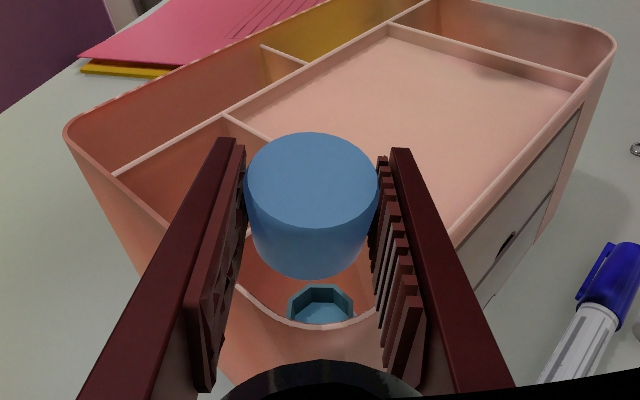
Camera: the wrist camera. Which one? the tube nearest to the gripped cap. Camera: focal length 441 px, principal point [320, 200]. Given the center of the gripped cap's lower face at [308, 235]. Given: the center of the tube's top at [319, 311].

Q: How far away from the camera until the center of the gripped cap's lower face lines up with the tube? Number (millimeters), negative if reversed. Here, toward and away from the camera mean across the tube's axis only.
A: 0.5
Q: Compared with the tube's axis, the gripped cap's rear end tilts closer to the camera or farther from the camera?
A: closer
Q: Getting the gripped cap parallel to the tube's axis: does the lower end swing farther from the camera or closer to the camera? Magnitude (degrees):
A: 8° closer
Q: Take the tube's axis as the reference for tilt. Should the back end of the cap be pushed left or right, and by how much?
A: Left, 6°
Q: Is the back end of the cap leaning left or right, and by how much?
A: Right, 6°
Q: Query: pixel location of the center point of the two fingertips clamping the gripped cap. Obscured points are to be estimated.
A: [311, 188]
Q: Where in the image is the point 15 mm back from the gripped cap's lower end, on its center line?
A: [311, 195]
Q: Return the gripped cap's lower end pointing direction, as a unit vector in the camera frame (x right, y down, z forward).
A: [-0.06, 0.64, 0.77]
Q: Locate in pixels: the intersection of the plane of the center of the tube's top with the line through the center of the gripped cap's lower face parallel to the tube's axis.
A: [317, 313]
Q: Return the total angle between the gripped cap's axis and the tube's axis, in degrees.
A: 10
